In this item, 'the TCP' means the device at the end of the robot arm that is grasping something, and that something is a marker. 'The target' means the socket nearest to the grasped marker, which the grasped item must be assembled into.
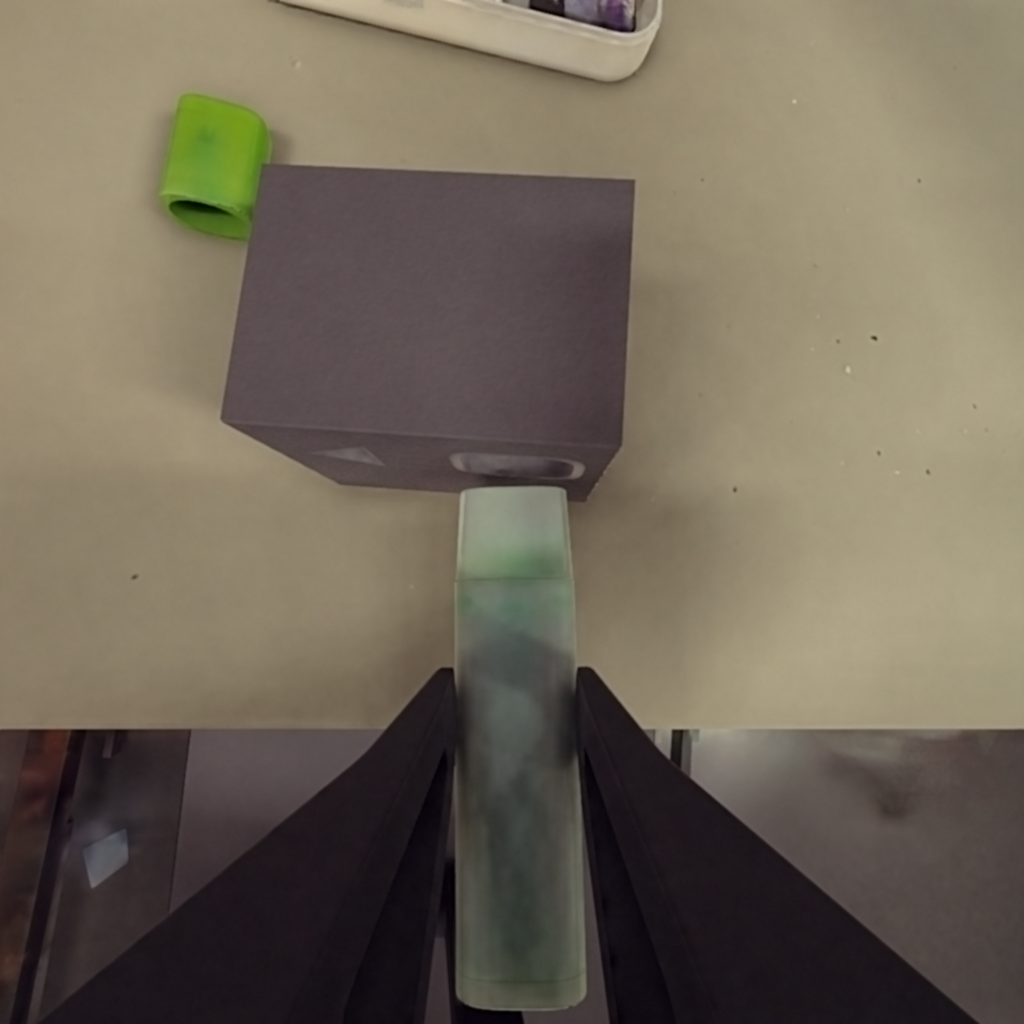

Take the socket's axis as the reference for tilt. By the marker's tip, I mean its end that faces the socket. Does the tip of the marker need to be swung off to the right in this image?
Yes.

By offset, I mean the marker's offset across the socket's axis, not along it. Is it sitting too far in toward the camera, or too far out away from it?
Too far in toward the camera

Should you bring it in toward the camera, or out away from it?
Out away from it

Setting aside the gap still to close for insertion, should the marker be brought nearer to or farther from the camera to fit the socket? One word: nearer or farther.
farther

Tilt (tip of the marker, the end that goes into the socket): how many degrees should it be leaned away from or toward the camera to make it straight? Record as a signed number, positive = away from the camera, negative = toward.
-4°

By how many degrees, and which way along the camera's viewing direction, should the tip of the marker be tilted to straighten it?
4° toward the camera
